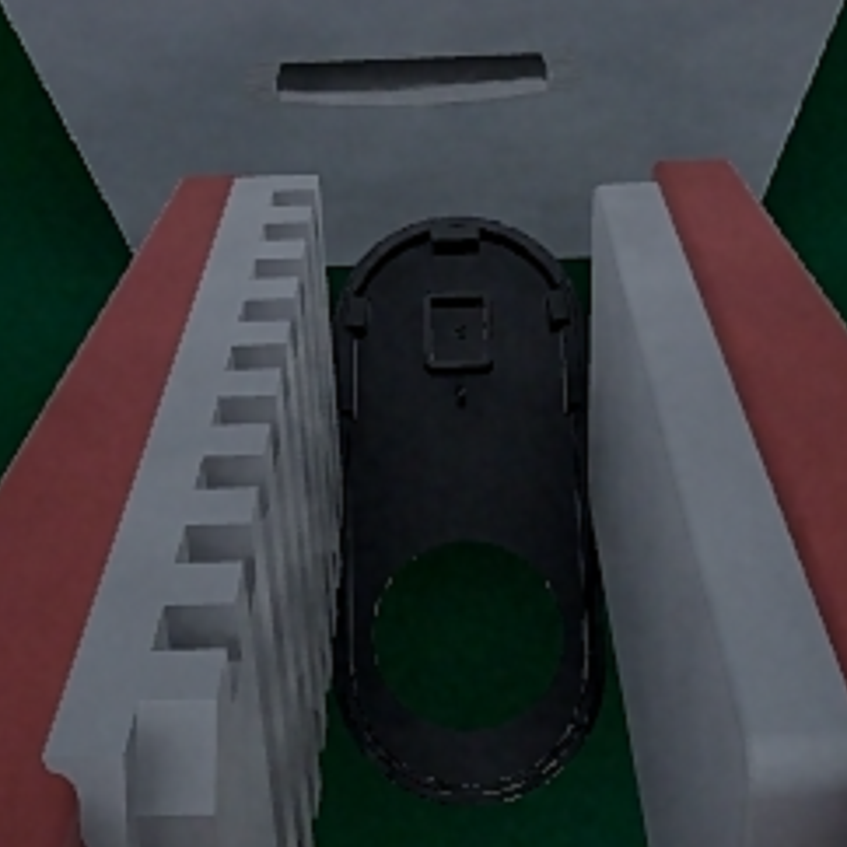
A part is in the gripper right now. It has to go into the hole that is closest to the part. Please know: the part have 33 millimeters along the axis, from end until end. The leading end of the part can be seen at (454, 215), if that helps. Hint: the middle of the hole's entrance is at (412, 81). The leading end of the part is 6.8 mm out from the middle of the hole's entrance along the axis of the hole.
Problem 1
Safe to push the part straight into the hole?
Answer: Not yet. Move the part 2.1 mm left and 3.4 mm towards the camera. Then slide it straight in.
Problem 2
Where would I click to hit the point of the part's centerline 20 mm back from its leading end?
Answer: (465, 558)
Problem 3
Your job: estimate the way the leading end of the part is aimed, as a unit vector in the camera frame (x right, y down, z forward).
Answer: [-0.02, -0.95, 0.31]
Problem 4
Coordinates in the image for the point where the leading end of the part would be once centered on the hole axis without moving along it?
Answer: (415, 190)
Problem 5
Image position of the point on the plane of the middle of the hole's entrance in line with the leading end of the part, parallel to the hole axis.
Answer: (450, 110)
